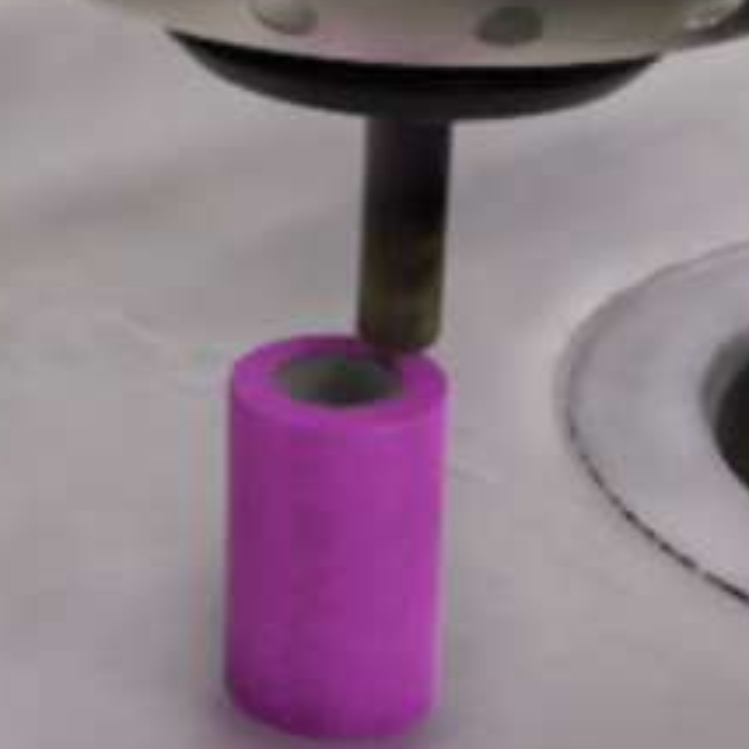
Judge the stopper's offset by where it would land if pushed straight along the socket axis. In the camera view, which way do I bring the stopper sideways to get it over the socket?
To the left
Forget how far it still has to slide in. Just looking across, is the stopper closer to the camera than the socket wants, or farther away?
farther away
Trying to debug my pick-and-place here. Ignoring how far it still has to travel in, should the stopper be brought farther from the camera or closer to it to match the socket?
Closer
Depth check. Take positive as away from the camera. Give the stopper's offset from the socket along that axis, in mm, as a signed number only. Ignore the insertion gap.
+4.6
